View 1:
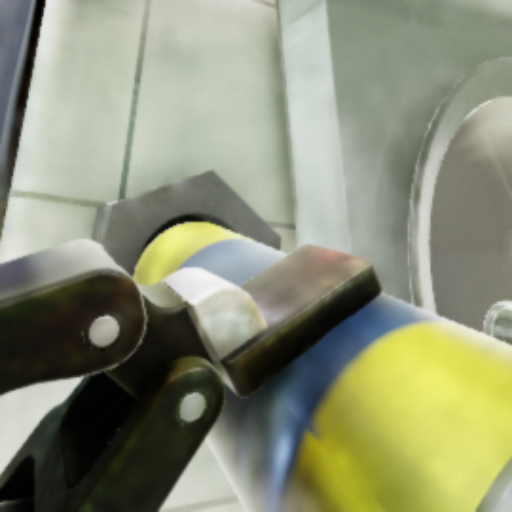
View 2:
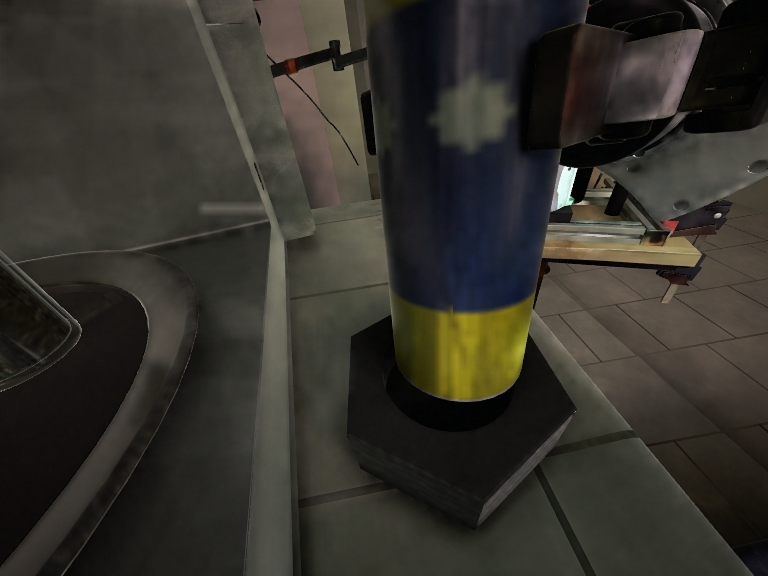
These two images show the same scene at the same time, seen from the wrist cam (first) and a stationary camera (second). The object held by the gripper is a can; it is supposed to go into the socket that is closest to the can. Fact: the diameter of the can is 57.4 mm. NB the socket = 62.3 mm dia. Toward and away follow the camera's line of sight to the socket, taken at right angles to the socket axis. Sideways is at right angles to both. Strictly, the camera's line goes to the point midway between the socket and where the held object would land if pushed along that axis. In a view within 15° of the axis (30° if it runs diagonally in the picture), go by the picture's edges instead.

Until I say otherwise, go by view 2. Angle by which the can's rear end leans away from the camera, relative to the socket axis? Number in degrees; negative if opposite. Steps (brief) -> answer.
Leading end at [455, 353]
50 mm back along its center line: [458, 255]
If it were straight, that would be at [461, 267]
The difference has a component of 13.2 px away from the camera
At about 1.44 px/mm, that's 13.2 / 1.44 = 9.2 mm
Its rear end leans asin(9.2 / 50) = 11° that way, so its leading end points toward the camera
Answer: +11

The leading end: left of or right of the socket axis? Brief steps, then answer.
Leading end at [455, 353], socket at [445, 366]
Gap along the axis ≈ 6.0 mm
Pushed straight in, it lands at [454, 361]
Its miss has a component of 8.7 px right
Scale that way ≈ 2.11 px/mm
Offset = 8.7 / 2.11 = 4.1 mm
Answer: Right

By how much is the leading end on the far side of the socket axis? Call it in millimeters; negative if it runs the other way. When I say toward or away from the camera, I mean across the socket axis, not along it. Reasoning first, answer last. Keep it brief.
View 2: leading end at [455, 353], socket at [445, 366]
View 1: leading end at [192, 282], socket at [197, 277]
Let g be the gap along the axis, d the offset away from view 2's camera, and s the offset to the right in view 2
s ≈ 4.1 mm
In view 2 it looks 6.3 mm out along the axis: 0.59 g + 0.81 d - 0.02 s = 6.3
In view 1 it looks 2.6 mm across the axis (down is positive): 0.98 d - 0.19 s = 2.6
Solving: g = 6.1 mm, d = 3.4 mm
Answer: +3.4
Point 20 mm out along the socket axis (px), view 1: [216, 282]
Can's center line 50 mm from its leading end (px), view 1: [242, 326]
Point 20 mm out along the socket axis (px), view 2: [446, 338]
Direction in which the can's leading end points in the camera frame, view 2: [0.09, 0.88, 0.46]
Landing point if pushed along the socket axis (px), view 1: [187, 281]
